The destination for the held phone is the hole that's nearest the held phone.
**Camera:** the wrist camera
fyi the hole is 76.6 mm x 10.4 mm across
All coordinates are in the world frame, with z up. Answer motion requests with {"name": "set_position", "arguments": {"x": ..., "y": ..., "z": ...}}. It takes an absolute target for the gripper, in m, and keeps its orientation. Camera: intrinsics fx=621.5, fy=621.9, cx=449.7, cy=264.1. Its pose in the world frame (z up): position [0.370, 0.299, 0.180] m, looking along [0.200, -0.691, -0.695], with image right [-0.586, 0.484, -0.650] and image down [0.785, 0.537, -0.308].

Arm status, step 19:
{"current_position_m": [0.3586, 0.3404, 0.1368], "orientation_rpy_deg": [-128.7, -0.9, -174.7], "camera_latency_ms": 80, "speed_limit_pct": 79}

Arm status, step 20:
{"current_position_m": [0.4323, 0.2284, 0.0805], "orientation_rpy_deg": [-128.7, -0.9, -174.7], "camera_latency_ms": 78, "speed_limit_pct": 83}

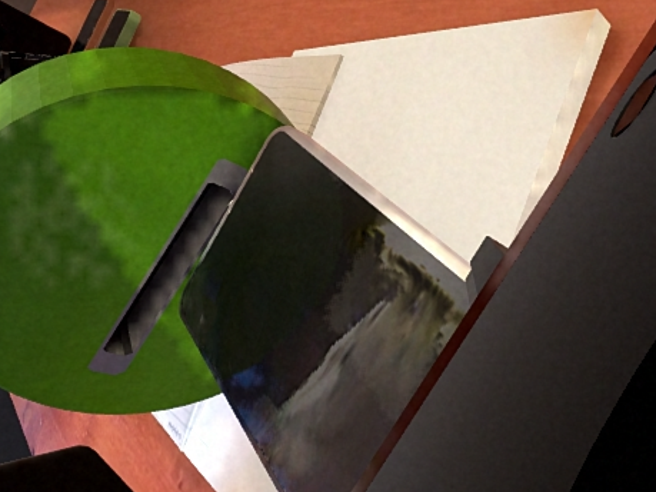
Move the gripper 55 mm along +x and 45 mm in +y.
{"name": "set_position", "arguments": {"x": 0.4873, "y": 0.2734, "z": 0.0805}}
